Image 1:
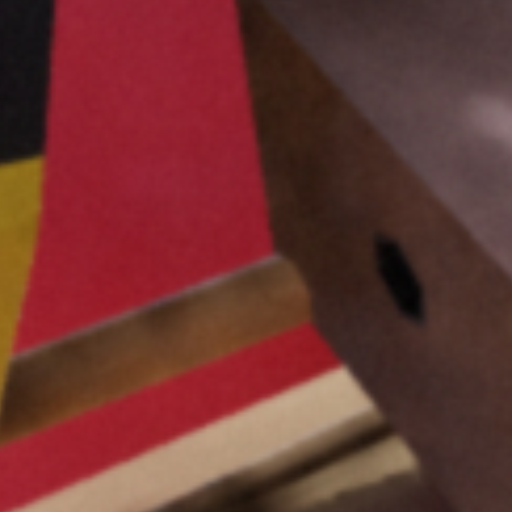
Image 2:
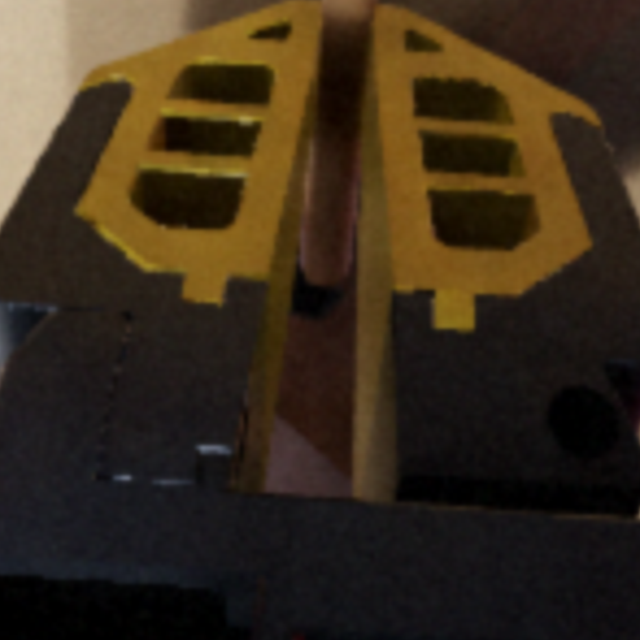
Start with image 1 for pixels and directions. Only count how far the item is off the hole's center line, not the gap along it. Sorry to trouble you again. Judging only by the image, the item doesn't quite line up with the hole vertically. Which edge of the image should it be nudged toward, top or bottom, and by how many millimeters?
Bottom, 3 mm
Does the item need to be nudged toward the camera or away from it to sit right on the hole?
Toward it
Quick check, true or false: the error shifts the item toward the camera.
False
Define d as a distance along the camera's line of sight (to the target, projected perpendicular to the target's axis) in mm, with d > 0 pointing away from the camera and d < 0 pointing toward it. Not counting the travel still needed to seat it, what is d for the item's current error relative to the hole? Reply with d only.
1
